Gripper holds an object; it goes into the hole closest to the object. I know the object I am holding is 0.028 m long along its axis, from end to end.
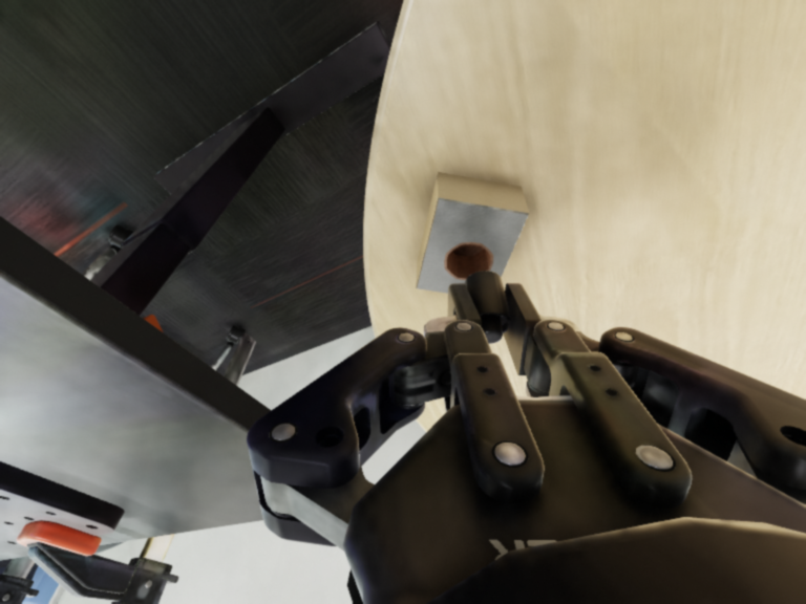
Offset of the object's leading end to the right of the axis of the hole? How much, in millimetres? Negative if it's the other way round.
5
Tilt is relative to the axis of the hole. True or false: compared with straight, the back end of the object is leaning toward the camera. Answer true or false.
false
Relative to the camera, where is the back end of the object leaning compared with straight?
Away from the camera
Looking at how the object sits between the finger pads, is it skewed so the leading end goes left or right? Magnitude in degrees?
1° right
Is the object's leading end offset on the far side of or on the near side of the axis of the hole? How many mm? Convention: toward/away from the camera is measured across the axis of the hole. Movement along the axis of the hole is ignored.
0 mm
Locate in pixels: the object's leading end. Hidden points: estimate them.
(482, 282)
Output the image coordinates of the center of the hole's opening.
(468, 262)
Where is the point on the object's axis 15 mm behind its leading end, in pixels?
(486, 310)
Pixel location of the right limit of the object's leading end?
(501, 280)
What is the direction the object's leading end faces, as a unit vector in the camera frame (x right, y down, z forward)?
[0.02, -0.80, 0.60]
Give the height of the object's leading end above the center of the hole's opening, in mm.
15
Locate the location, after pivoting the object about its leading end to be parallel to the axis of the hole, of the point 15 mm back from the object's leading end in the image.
(485, 307)
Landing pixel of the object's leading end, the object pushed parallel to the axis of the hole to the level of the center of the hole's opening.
(480, 260)
